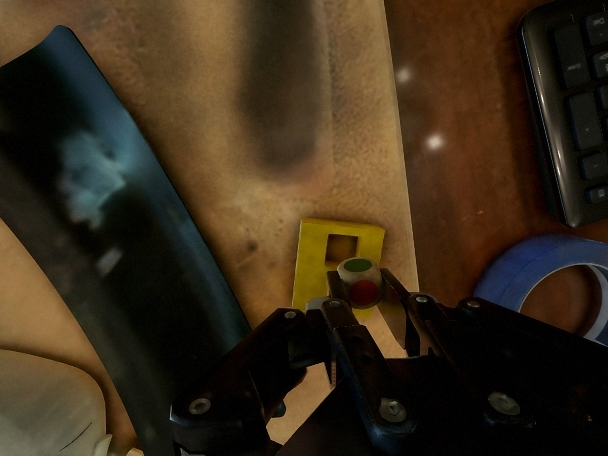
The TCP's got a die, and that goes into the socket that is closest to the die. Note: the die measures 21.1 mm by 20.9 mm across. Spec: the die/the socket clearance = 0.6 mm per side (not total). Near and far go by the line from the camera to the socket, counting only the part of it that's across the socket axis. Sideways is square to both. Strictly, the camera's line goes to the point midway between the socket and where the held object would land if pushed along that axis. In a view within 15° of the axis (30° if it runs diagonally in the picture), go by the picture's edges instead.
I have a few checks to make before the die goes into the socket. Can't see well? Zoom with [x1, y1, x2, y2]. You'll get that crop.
[290, 220, 400, 330]
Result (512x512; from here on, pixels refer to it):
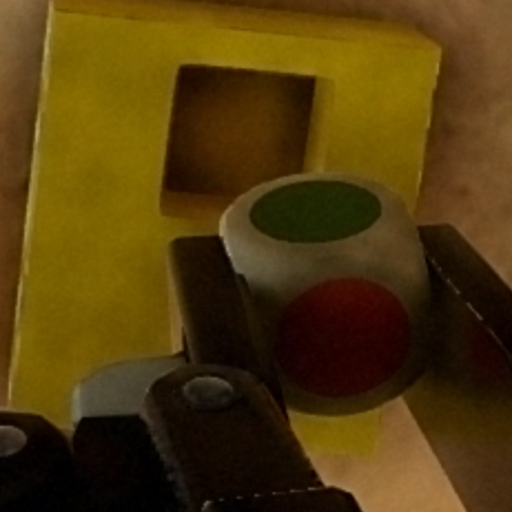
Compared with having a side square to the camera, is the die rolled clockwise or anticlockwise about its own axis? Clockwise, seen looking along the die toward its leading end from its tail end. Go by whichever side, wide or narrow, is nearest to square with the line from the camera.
clockwise
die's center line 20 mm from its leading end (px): (339, 332)
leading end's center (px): (304, 247)
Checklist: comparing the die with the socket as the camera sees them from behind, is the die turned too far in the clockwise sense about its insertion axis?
No
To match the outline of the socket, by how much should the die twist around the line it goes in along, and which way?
Clockwise, 14.8°.
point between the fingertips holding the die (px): (314, 307)
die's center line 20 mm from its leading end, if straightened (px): (338, 309)
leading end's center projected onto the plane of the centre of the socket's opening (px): (273, 191)
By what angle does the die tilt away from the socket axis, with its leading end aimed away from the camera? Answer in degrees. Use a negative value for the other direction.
-7.2
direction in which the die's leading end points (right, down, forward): [-0.03, -0.33, 0.94]
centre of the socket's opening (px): (246, 147)
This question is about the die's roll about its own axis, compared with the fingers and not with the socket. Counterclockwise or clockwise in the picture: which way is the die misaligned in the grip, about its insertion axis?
counterclockwise
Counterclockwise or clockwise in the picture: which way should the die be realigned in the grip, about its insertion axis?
clockwise
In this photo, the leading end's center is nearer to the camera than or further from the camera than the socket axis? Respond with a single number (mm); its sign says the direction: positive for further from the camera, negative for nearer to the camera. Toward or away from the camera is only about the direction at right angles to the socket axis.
+7.5
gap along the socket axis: 22.6 mm
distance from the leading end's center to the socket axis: 7.5 mm
